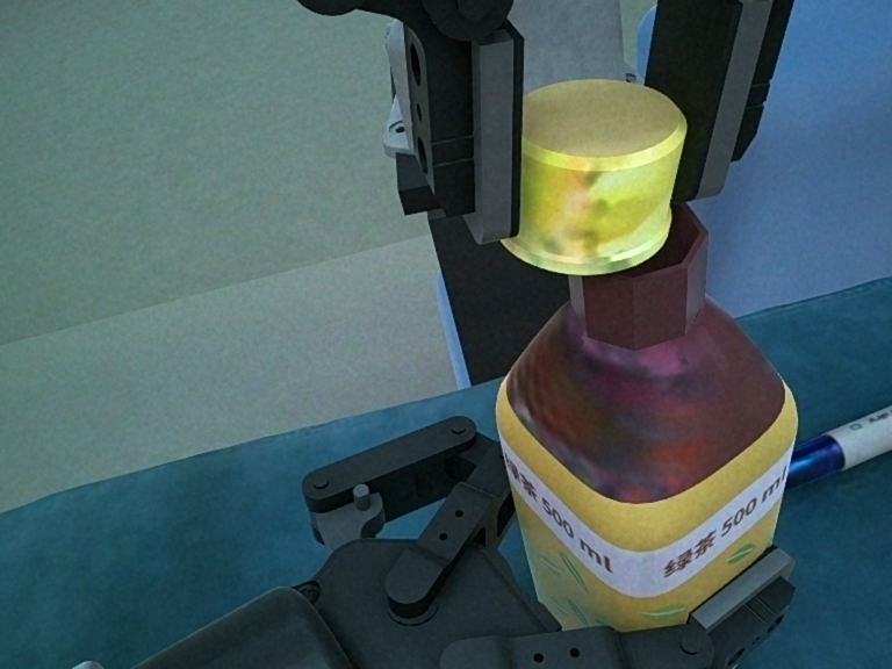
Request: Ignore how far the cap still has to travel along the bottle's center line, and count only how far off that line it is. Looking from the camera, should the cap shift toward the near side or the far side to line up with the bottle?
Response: Far side
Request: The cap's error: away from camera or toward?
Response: Toward the camera.
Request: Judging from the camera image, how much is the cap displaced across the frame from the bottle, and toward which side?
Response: 10.2 mm toward the left
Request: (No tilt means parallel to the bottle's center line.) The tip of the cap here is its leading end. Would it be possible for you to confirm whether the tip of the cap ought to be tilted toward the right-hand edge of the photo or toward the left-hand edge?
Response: It ought to be tilted toward the right-hand edge.
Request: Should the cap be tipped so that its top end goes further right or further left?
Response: left
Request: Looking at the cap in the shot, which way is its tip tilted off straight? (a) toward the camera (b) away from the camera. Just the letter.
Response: a
